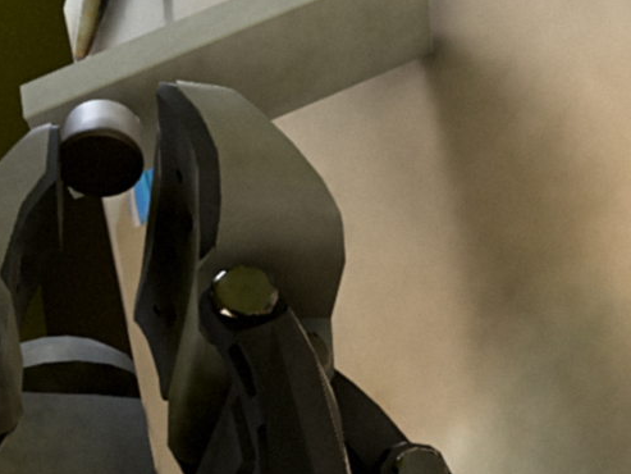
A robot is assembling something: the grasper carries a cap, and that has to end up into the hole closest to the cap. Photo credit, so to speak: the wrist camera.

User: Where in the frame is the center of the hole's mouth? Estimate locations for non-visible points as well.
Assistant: [106, 135]
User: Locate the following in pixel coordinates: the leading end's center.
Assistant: [102, 130]
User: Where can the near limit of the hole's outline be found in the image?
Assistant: [99, 107]
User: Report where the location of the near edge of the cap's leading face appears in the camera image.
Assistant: [95, 99]
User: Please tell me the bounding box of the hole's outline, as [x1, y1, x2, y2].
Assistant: [69, 106, 142, 162]
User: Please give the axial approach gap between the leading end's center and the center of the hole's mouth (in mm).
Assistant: 8.4
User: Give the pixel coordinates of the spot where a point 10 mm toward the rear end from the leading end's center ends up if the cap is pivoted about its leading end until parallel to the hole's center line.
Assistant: [111, 164]
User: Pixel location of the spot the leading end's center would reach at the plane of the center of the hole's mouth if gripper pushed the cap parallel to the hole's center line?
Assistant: [95, 104]
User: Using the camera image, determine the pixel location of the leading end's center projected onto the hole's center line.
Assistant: [112, 162]
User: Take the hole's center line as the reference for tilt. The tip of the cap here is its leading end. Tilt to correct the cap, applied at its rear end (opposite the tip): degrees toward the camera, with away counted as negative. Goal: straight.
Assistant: -4°
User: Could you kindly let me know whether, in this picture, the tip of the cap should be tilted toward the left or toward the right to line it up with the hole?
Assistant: The tip should be tilted toward the left.
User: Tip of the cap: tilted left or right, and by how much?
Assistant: Right by 11°
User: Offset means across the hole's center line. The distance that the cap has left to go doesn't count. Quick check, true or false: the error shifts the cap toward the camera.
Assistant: True
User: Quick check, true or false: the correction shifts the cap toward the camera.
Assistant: False
